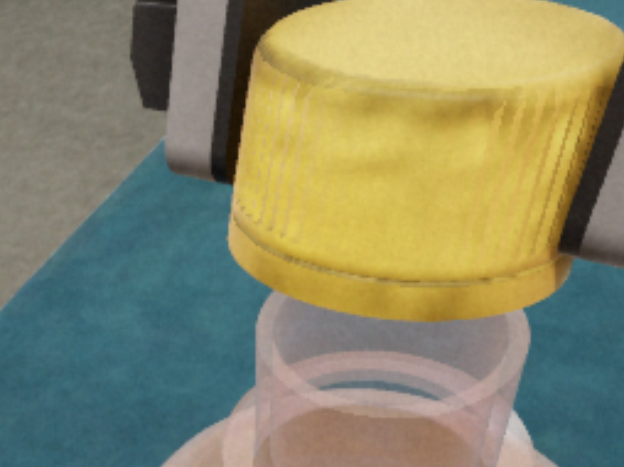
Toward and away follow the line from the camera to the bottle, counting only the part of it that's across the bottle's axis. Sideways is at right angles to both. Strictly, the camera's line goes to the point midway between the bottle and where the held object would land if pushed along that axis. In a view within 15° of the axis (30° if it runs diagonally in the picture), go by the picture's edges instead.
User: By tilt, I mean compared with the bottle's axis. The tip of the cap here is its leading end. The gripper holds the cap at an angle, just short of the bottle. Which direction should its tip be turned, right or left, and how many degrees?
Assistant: Right, 4 degrees
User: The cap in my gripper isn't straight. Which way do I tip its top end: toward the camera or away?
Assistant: Toward the camera.
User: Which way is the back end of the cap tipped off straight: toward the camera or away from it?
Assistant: The back end is tipped away from the camera.
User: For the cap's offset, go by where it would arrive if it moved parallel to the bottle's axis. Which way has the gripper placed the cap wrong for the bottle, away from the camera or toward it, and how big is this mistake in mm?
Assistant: Away from the camera, 3 mm.
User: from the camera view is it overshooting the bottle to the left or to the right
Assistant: to the left
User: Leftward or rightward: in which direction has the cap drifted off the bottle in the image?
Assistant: Leftward
